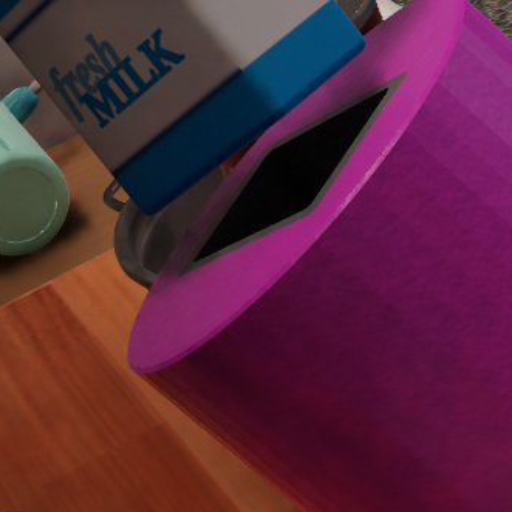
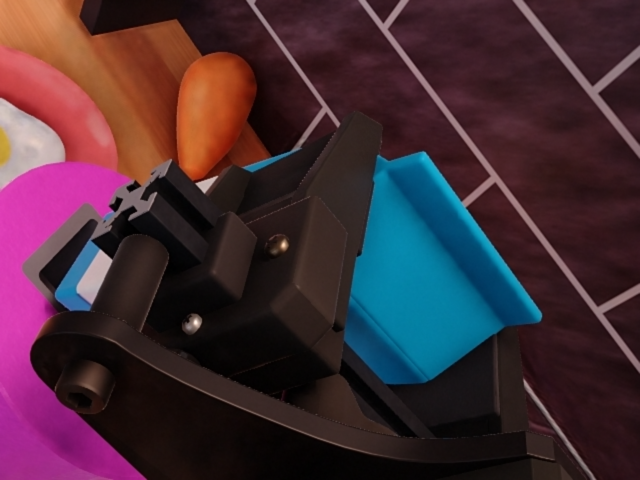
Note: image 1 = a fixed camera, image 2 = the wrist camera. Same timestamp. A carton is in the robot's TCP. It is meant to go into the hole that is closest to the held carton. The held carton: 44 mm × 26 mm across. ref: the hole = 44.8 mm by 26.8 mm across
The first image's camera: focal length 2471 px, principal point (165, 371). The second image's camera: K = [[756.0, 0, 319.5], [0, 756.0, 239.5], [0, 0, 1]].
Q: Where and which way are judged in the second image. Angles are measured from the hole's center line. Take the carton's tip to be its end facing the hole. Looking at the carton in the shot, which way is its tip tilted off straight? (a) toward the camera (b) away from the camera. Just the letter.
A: b
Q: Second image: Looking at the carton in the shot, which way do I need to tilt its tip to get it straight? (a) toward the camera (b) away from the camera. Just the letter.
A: a
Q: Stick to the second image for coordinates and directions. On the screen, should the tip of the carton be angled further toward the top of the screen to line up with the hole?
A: No
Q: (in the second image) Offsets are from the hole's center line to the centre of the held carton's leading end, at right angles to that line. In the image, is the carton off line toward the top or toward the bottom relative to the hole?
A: Toward the bottom
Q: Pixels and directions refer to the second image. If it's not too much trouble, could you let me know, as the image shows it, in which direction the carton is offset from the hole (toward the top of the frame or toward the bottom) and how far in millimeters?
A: Toward the bottom of the frame, 1 mm
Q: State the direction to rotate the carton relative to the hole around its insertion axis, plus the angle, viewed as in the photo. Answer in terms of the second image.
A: clockwise, 12.7°
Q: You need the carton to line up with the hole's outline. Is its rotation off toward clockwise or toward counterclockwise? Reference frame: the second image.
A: It's off toward counterclockwise.
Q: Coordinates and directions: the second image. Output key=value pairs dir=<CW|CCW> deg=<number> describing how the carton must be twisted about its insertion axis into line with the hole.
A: dir=CW deg=12.7
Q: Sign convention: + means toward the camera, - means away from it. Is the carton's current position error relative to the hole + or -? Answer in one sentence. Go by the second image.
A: The error is +.
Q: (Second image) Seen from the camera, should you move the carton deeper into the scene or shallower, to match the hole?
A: Deeper
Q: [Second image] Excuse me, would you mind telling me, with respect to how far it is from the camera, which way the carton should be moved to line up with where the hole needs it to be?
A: Farther from the camera
